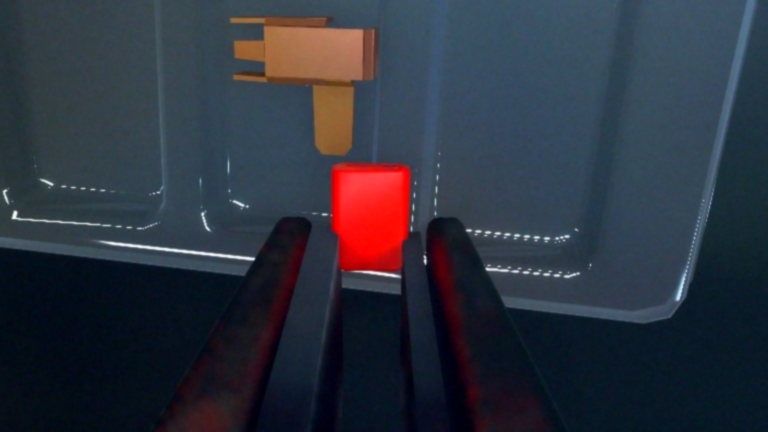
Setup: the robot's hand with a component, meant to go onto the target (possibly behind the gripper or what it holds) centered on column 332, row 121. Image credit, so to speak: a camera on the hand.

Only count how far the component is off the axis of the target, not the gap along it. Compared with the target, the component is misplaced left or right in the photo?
Right
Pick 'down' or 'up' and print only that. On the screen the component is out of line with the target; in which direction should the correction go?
up
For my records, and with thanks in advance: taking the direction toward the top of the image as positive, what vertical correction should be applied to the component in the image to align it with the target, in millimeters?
+9.0 mm
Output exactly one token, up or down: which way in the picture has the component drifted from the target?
down
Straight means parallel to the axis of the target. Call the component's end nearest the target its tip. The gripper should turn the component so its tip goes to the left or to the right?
So the tip goes to the right.
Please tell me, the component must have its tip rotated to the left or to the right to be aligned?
To the right.
